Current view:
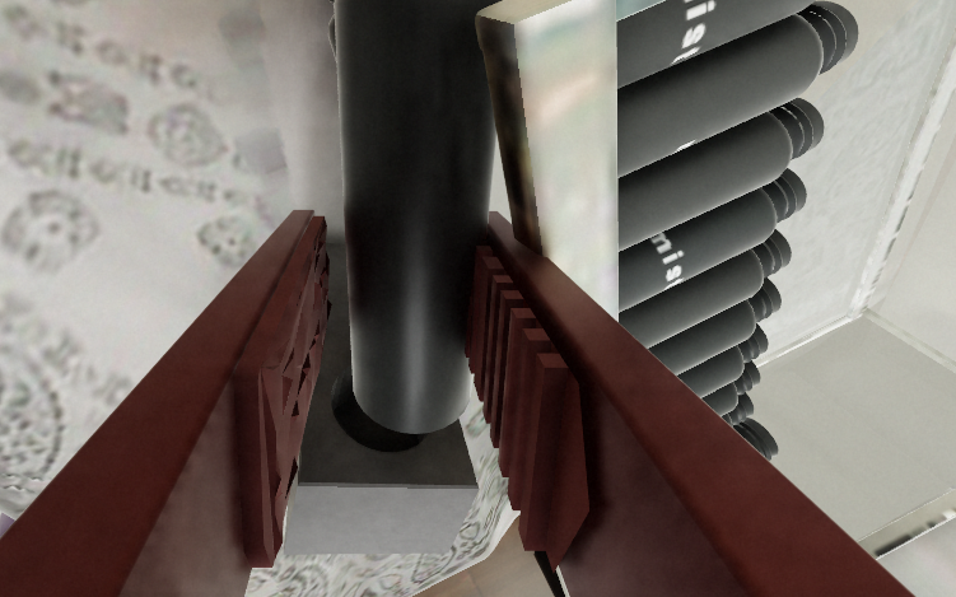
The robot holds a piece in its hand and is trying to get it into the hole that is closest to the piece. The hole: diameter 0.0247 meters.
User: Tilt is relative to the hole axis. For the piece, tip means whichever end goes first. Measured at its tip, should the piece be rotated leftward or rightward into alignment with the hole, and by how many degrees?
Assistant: Leftward, 12°
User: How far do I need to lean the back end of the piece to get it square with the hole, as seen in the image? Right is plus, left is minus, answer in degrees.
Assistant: 12°
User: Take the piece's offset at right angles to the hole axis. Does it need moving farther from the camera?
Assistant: Yes.
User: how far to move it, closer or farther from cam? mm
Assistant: farther, 9.7 mm
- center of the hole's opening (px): (383, 401)
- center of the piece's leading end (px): (411, 385)
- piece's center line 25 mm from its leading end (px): (414, 281)
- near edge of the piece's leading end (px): (397, 437)
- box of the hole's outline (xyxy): [330, 359, 434, 452]
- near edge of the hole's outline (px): (367, 447)
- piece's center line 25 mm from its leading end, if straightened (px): (445, 285)
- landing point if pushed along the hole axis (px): (392, 445)
